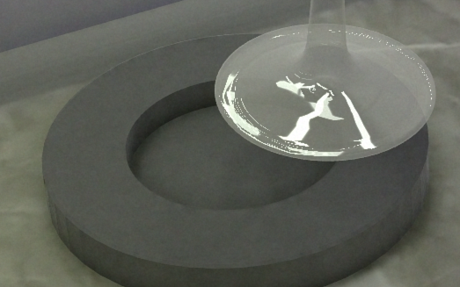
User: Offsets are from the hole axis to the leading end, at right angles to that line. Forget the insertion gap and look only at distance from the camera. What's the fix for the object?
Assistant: Move it away from the camera.
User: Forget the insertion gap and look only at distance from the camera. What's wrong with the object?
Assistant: Too close to the camera.
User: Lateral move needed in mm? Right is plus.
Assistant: -29 mm
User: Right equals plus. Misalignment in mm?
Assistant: 29 mm
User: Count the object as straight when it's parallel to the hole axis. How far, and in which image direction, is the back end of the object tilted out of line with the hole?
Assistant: 4° to the right
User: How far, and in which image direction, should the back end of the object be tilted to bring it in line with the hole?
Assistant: 4° to the left
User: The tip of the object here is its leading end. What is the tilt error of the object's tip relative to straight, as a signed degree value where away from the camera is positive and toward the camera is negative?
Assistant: +2°
